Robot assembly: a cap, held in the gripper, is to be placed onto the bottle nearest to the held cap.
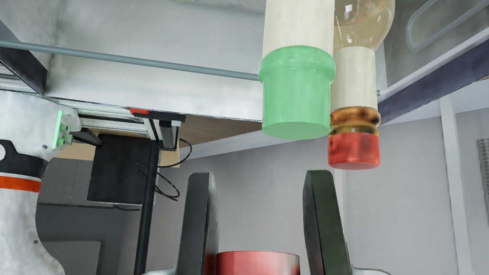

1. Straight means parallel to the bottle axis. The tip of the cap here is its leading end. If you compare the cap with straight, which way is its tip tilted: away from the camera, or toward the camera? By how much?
Away from the camera, 11 degrees

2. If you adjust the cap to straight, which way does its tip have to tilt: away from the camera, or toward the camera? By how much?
Toward the camera, 11 degrees

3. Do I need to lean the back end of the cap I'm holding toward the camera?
No.

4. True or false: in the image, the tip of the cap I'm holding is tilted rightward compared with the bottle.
False

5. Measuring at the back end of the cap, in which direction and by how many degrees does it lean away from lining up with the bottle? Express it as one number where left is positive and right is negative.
-2°

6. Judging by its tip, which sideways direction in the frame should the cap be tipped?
Right

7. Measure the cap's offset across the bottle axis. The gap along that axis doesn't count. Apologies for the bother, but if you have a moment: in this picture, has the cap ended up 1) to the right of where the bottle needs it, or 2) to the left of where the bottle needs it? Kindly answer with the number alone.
2

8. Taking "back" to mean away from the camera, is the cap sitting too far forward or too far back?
too far back
